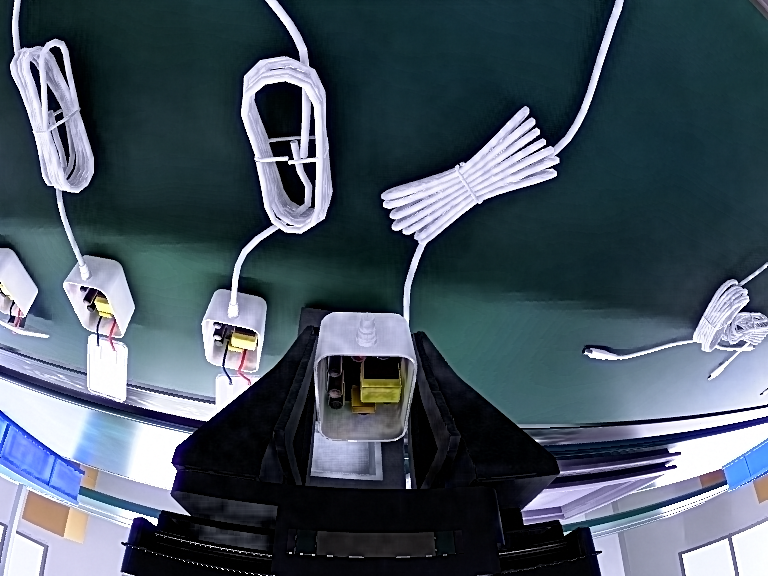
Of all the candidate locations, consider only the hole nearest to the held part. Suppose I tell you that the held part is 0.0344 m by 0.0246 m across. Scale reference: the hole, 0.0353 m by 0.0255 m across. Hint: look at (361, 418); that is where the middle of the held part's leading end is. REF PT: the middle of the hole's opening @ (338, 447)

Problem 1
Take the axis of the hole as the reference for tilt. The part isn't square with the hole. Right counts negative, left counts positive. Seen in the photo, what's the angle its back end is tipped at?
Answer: 12°
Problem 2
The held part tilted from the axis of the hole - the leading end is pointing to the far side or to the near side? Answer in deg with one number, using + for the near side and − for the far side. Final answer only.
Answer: 11
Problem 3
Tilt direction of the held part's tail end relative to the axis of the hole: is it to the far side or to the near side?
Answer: far side
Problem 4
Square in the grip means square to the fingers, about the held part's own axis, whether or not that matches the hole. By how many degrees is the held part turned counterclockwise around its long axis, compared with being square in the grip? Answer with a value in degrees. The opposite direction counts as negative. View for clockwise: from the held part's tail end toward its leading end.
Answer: 1
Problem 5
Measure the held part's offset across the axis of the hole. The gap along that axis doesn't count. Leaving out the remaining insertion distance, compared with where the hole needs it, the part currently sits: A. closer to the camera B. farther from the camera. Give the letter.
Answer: B
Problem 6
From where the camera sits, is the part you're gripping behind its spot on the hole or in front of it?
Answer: Behind
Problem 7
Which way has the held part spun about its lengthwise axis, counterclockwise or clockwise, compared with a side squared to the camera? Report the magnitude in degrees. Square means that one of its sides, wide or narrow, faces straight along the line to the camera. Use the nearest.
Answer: counterclockwise, 3 deg
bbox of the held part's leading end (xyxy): [326, 397, 397, 441]
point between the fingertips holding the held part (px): (364, 339)
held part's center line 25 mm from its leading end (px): (363, 378)
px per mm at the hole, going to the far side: 1.9
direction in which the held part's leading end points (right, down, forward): [-0.07, 0.84, 0.53]
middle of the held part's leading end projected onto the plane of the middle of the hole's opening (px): (352, 440)
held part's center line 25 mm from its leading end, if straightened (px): (373, 392)
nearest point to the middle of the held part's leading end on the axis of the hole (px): (346, 427)
